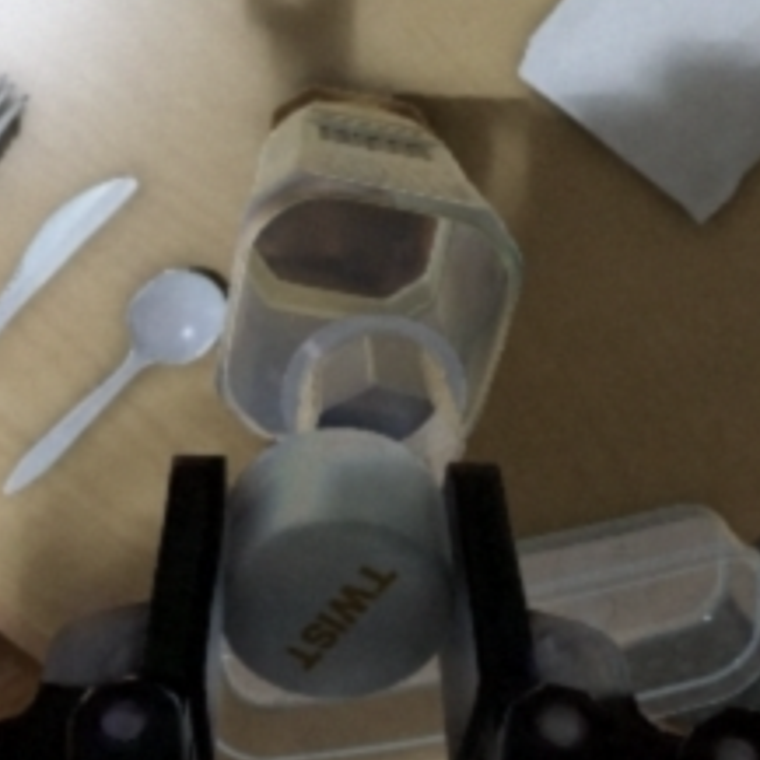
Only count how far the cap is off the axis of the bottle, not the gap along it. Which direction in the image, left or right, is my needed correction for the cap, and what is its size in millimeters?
Right, 7.5 mm

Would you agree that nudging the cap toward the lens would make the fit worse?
No

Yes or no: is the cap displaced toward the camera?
No

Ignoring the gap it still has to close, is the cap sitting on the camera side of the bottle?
No
